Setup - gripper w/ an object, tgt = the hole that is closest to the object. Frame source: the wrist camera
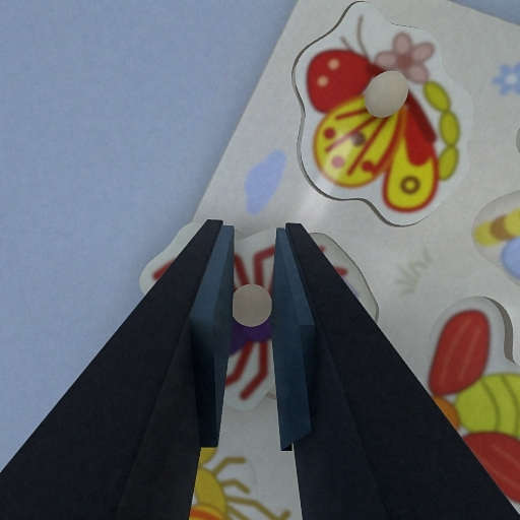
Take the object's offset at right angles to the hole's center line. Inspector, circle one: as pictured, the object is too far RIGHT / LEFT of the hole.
Left

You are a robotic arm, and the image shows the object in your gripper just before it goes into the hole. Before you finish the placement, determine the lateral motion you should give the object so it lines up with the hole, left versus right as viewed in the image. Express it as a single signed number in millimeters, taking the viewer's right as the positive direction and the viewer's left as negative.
+9.9 mm

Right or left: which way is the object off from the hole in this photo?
It's off to the left.

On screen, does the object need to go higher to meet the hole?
No

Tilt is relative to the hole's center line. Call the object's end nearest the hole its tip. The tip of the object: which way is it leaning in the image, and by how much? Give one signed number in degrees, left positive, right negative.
9.7°

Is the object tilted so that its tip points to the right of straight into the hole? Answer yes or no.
no

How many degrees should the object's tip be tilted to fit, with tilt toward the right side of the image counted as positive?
9.7°
